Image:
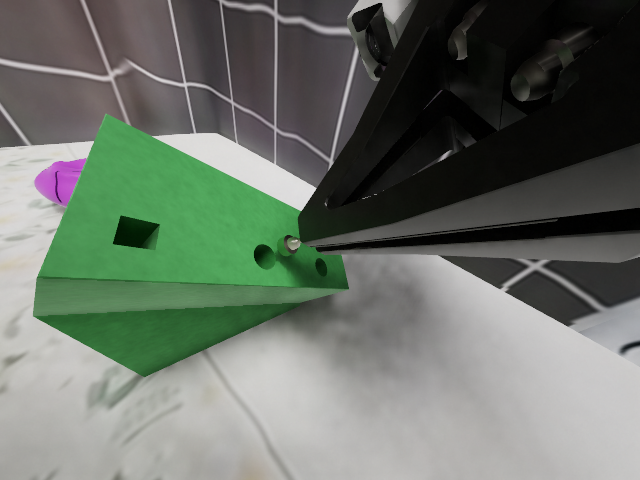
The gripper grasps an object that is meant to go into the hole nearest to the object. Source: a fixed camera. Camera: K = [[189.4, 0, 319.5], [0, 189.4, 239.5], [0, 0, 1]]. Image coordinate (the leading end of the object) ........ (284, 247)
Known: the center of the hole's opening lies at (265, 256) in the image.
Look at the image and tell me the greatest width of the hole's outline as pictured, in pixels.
27
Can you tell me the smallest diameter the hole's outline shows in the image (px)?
20
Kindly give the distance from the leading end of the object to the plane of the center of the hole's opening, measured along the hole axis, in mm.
5
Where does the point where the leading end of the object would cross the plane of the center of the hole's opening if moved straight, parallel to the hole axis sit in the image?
(276, 251)
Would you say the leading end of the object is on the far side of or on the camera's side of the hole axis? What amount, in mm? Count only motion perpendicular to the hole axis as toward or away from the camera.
7 mm to the far side
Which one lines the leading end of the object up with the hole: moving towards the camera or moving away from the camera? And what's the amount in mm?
7 mm towards
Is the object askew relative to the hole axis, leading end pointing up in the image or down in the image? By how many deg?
3 deg up
